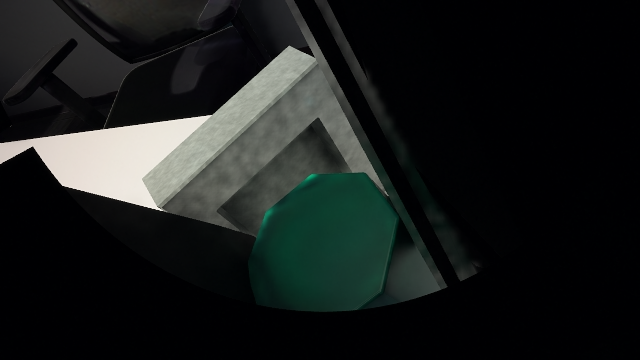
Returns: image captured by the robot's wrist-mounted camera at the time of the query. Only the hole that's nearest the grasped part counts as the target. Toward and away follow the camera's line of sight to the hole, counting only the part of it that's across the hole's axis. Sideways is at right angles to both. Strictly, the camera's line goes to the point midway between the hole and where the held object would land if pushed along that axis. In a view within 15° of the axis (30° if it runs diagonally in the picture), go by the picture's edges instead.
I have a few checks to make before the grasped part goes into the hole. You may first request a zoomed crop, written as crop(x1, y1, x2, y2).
crop(130, 30, 420, 320)
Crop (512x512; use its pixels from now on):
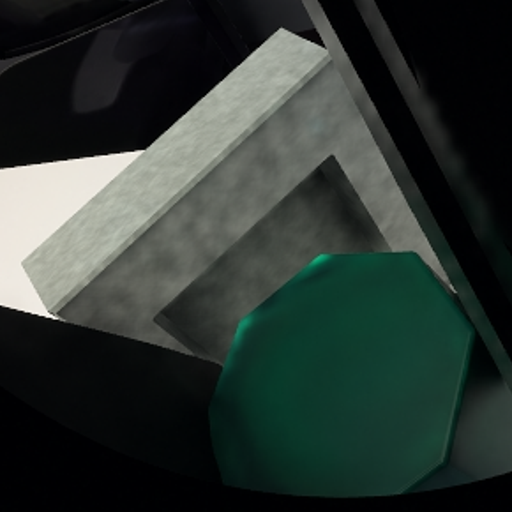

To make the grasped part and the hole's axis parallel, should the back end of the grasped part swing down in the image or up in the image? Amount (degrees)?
Up, 14°

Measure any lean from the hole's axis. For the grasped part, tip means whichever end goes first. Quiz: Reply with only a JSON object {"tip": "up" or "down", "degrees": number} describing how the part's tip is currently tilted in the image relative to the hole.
{"tip": "up", "degrees": 14}

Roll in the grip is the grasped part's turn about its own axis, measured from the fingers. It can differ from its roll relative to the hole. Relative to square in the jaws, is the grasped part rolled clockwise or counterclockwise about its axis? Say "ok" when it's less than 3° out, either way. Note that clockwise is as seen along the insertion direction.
Counterclockwise

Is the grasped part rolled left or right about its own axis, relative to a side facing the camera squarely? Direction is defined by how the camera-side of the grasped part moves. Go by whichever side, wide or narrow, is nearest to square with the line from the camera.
Left

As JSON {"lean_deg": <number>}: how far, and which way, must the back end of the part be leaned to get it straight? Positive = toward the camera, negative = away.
{"lean_deg": -3}

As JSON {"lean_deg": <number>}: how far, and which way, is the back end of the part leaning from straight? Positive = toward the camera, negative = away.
{"lean_deg": 3}

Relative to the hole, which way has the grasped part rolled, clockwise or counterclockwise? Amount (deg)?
Counterclockwise, 9°
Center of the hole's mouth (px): [300, 299]
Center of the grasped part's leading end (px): [350, 339]
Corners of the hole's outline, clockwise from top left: [151, 320], [331, 150], [413, 284], [277, 419]
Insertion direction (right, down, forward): [-0.57, -0.48, 0.66]
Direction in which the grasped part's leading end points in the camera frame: [-0.37, -0.62, 0.69]
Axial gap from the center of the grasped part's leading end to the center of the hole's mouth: 14.5 mm
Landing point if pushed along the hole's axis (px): [303, 295]
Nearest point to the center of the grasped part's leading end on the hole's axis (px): [348, 344]
